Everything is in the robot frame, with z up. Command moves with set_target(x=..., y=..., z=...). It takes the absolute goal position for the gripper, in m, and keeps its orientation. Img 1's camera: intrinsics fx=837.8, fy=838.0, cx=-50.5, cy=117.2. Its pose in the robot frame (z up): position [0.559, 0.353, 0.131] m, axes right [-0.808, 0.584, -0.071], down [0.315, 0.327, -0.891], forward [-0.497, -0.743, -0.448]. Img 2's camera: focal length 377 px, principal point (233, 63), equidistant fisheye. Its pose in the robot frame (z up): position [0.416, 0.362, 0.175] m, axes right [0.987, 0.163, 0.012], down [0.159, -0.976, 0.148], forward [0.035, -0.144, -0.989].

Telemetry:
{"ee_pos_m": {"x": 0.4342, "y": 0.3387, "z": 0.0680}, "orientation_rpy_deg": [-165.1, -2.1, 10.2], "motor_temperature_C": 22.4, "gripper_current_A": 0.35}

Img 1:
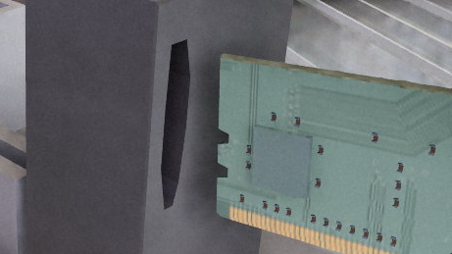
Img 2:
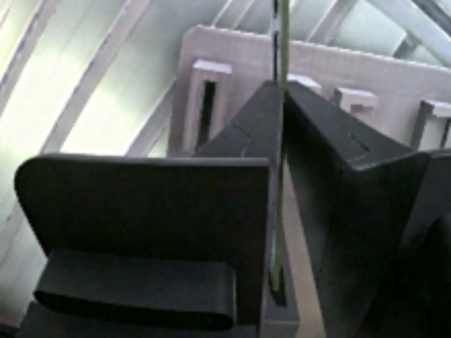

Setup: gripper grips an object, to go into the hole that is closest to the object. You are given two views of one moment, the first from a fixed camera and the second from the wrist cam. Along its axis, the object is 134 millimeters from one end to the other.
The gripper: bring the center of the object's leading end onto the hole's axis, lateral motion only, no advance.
set_target(x=0.4371, y=0.3387, z=0.0681)
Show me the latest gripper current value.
0.35 A
